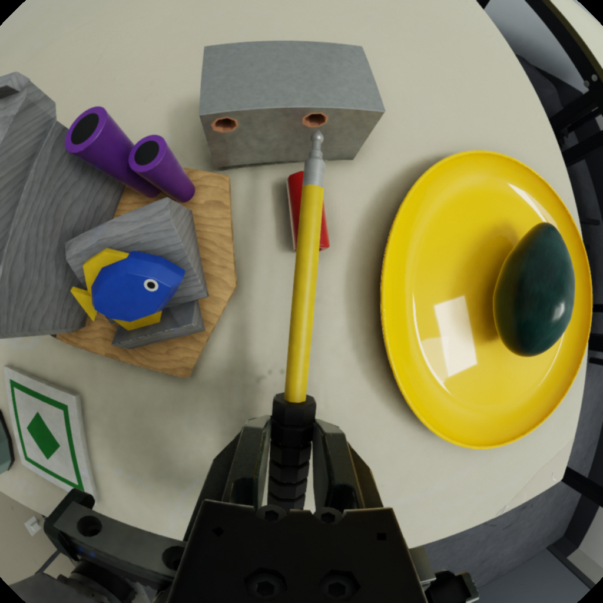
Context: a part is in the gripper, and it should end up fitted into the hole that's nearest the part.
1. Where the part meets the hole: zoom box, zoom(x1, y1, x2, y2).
zoom(260, 100, 360, 200)
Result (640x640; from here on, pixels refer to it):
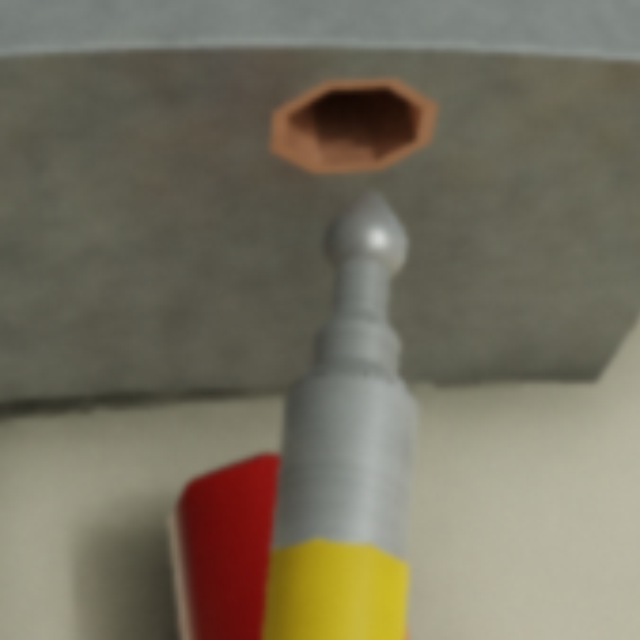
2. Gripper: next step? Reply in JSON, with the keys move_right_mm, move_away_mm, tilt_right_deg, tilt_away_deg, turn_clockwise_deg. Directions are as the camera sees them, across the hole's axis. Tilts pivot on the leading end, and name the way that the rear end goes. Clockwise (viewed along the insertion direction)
{"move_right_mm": -0.2, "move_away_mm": 2.5, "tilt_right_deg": 12, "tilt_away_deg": 1, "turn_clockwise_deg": 0}
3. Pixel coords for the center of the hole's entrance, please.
[353, 127]
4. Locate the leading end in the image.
[369, 195]
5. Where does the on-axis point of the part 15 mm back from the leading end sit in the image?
[354, 369]
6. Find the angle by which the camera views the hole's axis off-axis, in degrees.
54
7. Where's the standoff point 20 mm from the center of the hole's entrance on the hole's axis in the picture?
[392, 344]
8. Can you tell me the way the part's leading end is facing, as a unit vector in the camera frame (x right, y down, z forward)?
[0.09, -1.00, -0.02]
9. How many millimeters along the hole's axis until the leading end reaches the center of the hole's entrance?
8.3 mm
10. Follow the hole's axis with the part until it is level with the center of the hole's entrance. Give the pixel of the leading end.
[352, 108]
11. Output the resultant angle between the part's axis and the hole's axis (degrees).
12
